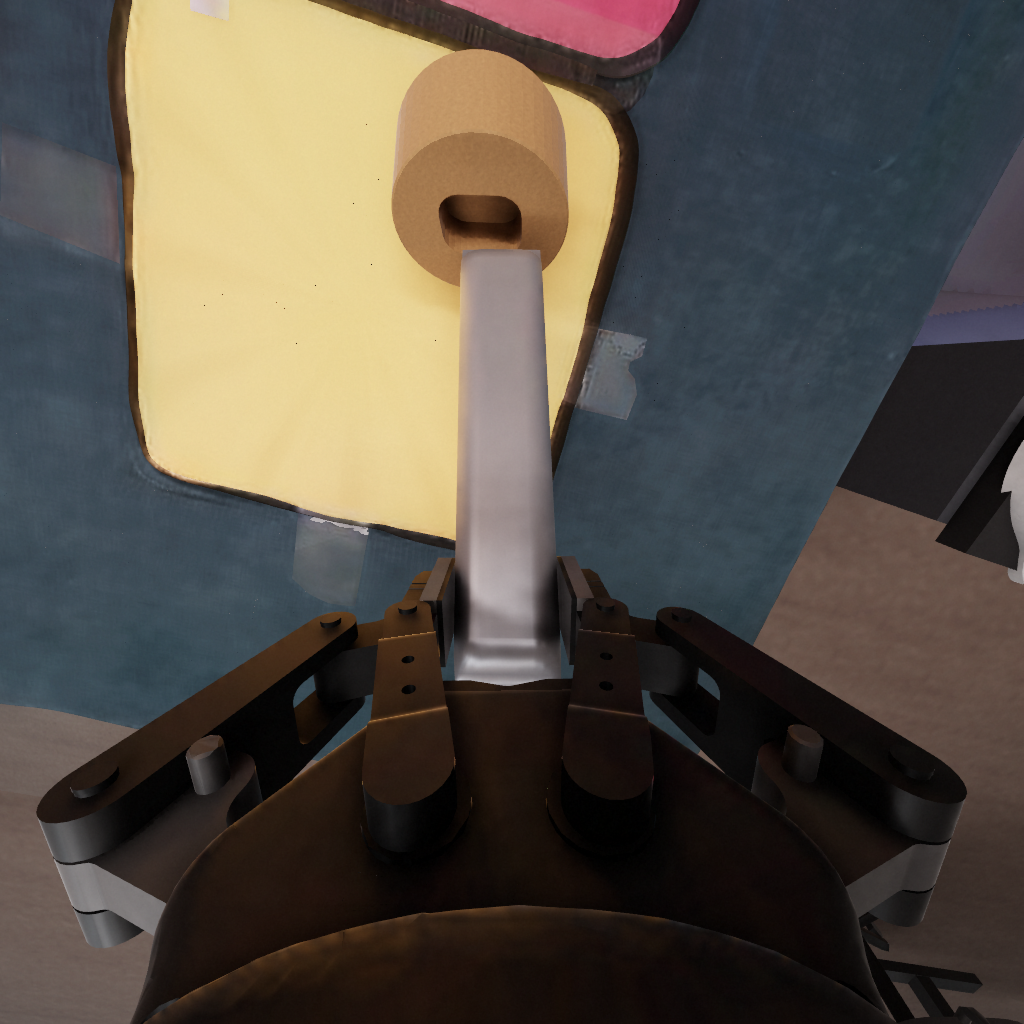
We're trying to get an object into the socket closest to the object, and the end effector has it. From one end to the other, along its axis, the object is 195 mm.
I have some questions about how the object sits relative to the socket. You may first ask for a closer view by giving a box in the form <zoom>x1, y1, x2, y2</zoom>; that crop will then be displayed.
<zoom>330, 160, 730, 560</zoom>
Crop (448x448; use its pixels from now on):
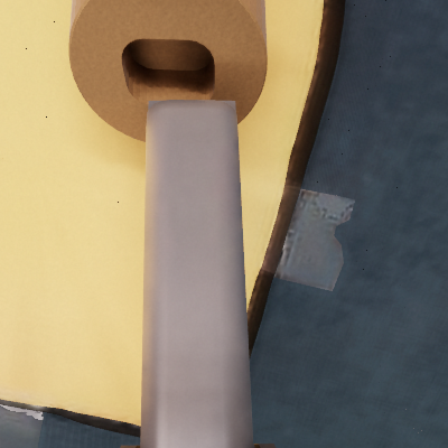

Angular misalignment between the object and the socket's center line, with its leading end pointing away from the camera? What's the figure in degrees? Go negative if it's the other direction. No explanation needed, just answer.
3

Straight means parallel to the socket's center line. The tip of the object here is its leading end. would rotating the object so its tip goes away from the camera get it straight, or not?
no

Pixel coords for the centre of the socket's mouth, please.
[169, 75]

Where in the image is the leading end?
[192, 100]

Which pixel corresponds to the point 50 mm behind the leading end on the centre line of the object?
[193, 202]

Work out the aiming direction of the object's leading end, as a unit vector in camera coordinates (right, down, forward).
[-0.02, -0.96, 0.26]

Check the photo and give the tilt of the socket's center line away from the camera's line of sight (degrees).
43°

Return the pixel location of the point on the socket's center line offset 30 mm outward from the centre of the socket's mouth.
[168, 136]

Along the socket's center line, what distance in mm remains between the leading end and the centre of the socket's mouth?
11 mm

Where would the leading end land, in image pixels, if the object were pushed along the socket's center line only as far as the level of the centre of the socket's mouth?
[192, 78]
